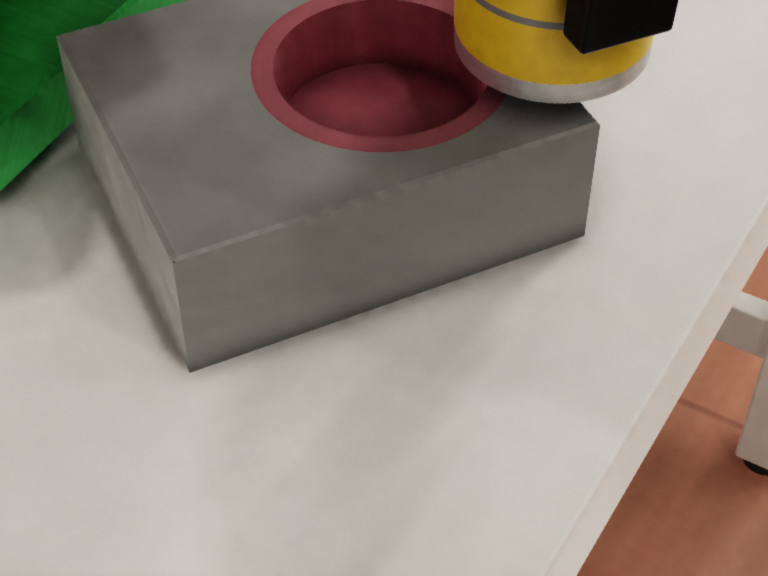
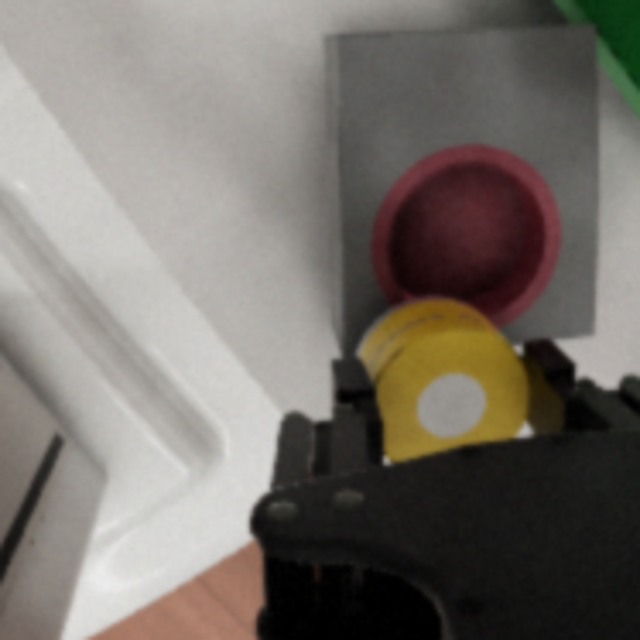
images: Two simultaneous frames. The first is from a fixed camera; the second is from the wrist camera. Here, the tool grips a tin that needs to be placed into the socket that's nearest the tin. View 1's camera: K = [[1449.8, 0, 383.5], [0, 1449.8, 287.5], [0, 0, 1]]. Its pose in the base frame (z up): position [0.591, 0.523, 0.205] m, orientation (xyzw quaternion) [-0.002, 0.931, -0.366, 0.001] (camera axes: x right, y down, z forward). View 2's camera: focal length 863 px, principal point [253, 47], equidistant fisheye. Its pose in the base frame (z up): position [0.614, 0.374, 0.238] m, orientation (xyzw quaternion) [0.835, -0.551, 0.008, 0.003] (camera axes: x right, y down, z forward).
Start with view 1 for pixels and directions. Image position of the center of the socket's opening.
[381, 64]
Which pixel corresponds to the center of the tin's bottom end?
[552, 40]
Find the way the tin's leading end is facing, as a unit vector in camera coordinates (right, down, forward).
[0.01, 0.68, 0.74]
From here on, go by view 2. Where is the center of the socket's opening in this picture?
[468, 243]
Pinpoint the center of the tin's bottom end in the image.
[427, 365]
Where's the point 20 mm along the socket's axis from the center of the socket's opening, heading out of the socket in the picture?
[490, 261]
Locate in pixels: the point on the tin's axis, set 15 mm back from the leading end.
[440, 386]
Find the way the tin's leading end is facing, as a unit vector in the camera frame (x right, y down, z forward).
[-0.01, 0.01, 1.00]
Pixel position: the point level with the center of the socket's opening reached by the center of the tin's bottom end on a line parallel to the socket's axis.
[424, 360]
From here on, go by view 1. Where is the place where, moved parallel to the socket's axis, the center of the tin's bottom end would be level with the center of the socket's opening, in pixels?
[550, 56]
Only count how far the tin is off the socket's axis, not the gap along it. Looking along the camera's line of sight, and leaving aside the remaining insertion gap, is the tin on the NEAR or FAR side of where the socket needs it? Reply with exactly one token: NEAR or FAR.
FAR
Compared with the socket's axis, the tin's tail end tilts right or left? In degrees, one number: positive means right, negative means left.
0
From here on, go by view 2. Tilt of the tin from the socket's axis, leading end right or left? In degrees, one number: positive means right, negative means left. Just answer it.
0
